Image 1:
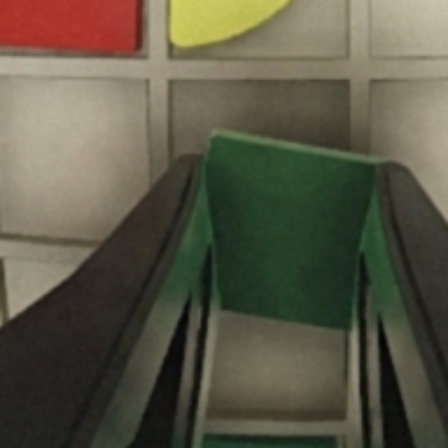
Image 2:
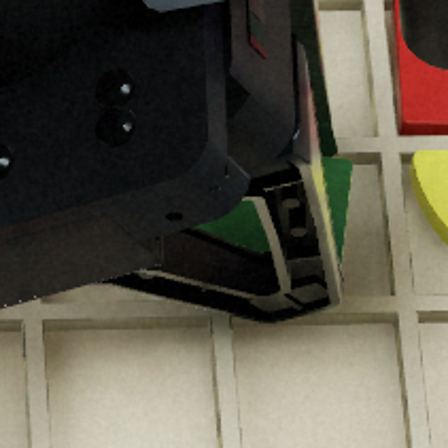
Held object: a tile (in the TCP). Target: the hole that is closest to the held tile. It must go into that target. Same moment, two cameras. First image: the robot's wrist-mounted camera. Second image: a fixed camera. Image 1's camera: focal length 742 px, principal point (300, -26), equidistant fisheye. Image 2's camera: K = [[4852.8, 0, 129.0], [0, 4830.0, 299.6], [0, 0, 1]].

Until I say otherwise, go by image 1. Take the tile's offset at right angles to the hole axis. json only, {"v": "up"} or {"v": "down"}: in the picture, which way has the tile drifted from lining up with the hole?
{"v": "down"}

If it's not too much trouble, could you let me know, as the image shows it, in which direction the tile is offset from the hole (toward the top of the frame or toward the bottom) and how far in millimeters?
Toward the bottom of the frame, 7.4 mm

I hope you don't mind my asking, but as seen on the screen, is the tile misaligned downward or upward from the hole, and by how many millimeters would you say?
Downward, 7.4 mm

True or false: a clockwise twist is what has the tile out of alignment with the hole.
True

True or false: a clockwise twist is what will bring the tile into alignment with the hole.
False

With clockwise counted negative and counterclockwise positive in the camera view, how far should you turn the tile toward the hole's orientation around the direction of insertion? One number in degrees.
+11°

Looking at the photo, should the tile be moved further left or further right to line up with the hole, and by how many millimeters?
Further left, 4.3 mm

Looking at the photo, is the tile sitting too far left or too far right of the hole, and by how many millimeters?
Too far right, 4.3 mm
